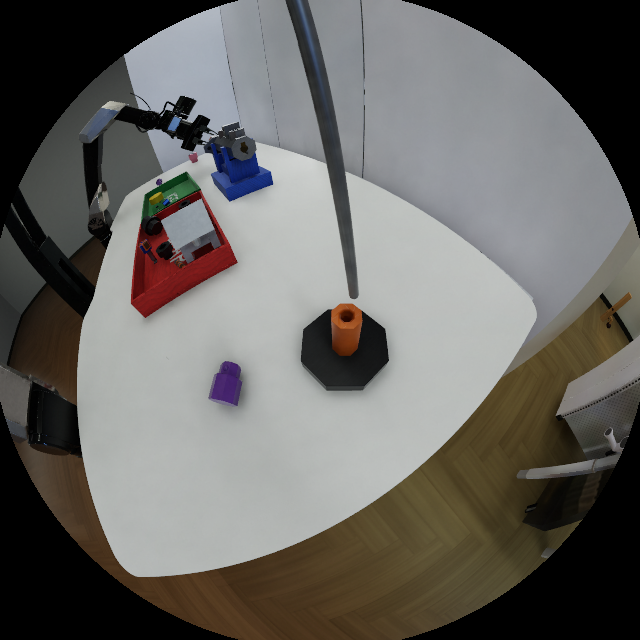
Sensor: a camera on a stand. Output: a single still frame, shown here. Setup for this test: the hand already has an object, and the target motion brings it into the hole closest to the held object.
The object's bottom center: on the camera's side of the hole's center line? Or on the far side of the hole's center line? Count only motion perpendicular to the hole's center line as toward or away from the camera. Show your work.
Bottom at [354, 296], hole at [346, 315]
Gap along the axis ≈ 11.8 mm
Pushed straight in, it lands at [353, 307]
Its miss has a component of 8.3 px away from the camera
Scale that way ≈ 1.25 px/mm
Offset = 8.3 / 1.25 = 6.6 mm
Answer: far side
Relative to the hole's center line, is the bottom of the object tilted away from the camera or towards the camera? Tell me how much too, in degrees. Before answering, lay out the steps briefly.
If it were straight, the object would be seen about 39° from end-on
It's seen about 36° from end-on
Its rear end leans 39 - 36 = 3° towards the camera, so its bottom points away from the camera
Answer: away, 3°
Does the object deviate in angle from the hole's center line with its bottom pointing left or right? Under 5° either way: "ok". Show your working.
Bottom at [354, 296]
50 mm back along its center line: [346, 232]
If it were straight, that would be at [359, 229]
The difference has a component of 12.9 px left
At about 2.18 px/mm, that's 12.9 / 2.18 = 5.9 mm
Its rear end leans asin(5.9 / 50) = 7° that way, so its bottom points right
Answer: right
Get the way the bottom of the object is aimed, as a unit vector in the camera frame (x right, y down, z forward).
[0.19, 0.51, 0.84]
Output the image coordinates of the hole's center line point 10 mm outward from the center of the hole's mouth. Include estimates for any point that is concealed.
[347, 306]
